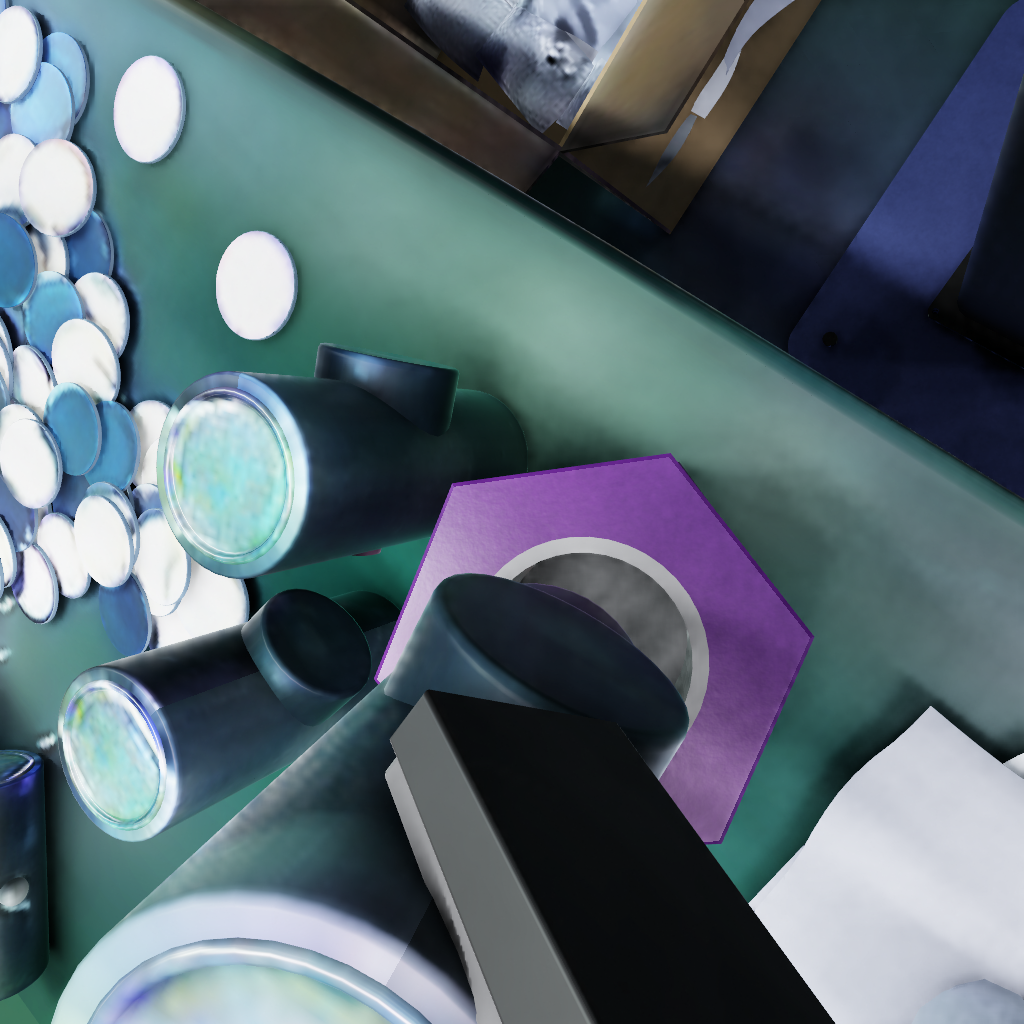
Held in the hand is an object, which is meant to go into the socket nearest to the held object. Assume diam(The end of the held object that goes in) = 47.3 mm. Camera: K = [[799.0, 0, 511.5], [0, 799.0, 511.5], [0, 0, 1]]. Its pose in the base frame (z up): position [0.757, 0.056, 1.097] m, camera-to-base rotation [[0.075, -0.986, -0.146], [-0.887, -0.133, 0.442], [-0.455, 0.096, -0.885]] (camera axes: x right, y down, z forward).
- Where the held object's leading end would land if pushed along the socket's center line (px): (545, 675)
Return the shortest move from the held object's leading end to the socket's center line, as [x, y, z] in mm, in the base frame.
[4.9, -7.7, -2.9]
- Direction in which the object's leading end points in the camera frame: [0.22, -0.14, 0.97]
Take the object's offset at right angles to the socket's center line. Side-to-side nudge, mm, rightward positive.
8.7 mm
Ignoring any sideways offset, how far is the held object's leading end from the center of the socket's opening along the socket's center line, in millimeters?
Hard to tell when looking along the axis: roughly 0 to 18 mm. A side view would settle it.
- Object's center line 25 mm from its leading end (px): (511, 737)
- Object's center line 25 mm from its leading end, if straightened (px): (517, 721)
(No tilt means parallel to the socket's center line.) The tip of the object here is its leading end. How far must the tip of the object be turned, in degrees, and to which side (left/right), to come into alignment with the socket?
3 degrees, left
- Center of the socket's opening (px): (583, 659)
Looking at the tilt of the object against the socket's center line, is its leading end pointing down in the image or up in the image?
Up
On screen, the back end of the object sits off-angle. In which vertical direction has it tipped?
Down
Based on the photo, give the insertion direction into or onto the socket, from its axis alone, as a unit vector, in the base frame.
[-0.11, 0.28, -0.95]
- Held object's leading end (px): (537, 689)
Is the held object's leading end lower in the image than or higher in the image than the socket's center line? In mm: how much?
4.1 mm lower
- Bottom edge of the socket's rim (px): (583, 765)
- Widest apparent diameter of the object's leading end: 222 px
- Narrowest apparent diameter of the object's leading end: 204 px
